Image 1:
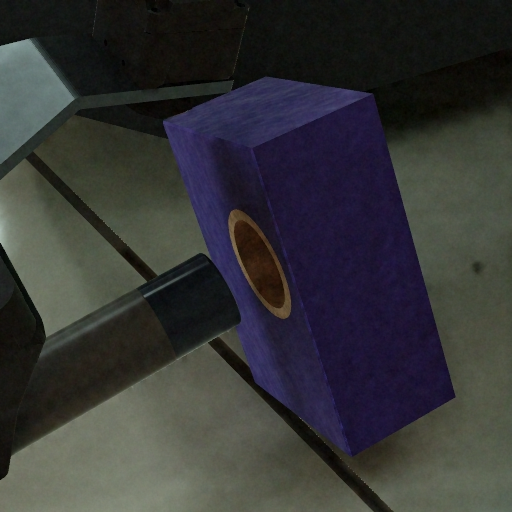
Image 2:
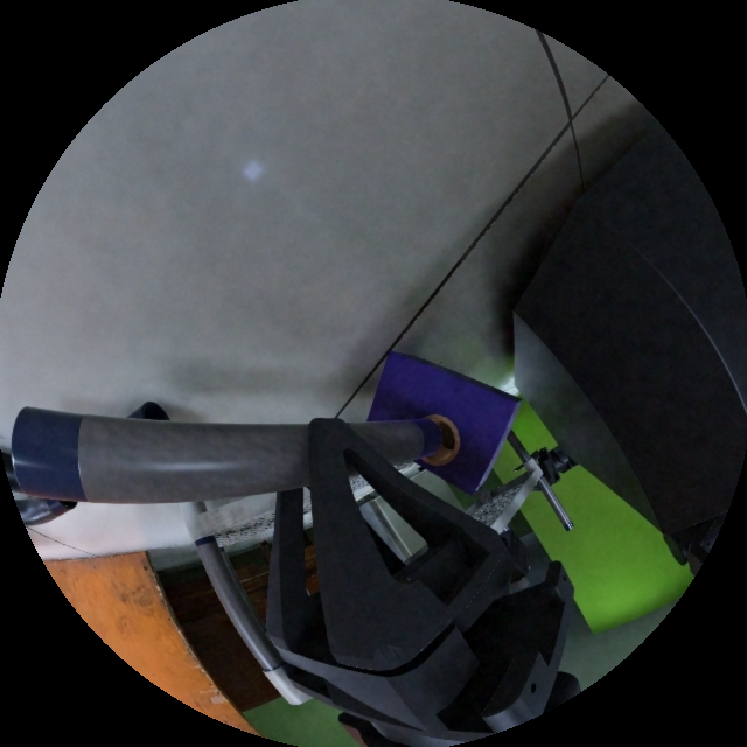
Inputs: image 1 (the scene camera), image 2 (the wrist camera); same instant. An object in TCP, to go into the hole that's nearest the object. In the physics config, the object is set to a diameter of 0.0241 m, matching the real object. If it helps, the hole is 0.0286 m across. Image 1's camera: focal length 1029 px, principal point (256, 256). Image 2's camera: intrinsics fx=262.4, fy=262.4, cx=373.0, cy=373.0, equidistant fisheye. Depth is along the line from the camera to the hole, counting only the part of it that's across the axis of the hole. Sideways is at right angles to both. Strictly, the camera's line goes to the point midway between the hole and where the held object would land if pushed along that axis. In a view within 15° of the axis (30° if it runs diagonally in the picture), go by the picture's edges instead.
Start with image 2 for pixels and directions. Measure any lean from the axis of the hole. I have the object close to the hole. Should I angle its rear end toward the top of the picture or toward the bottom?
Bottom

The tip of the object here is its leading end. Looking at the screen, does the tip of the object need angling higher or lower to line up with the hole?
Higher

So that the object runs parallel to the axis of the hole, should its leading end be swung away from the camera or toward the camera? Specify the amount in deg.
Away, 1°

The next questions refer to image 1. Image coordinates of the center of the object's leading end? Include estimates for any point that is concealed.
(220, 288)

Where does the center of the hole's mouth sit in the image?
(258, 264)

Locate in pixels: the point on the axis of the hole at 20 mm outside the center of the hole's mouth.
(199, 293)

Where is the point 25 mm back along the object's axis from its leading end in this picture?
(146, 329)

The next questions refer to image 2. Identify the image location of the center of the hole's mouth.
(435, 440)

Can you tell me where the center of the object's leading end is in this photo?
(425, 437)

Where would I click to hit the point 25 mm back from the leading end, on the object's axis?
(402, 441)

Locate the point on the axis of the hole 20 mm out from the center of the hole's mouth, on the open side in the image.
(421, 446)

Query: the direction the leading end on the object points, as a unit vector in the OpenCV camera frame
[0.66, 0.11, 0.74]

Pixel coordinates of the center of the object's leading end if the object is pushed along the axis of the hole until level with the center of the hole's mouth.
(433, 434)

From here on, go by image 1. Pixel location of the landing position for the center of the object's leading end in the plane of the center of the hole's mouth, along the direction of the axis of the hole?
(256, 270)
